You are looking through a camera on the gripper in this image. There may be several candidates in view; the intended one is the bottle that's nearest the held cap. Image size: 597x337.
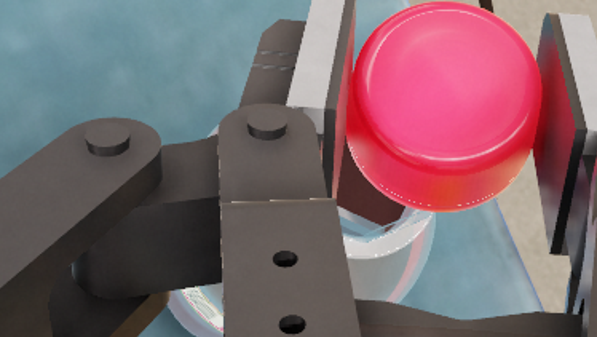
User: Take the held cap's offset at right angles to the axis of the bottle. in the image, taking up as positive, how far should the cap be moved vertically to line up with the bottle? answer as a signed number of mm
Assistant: -5 mm
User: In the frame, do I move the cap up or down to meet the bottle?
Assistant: down
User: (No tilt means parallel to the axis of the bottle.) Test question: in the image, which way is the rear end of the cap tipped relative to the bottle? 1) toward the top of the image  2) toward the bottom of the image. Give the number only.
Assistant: 1
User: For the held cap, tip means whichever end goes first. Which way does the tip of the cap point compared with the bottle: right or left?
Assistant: Right
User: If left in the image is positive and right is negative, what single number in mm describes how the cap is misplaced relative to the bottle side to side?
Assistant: -7 mm
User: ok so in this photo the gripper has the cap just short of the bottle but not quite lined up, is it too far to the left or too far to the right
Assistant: too far to the right
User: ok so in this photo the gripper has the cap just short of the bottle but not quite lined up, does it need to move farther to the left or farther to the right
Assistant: farther to the left
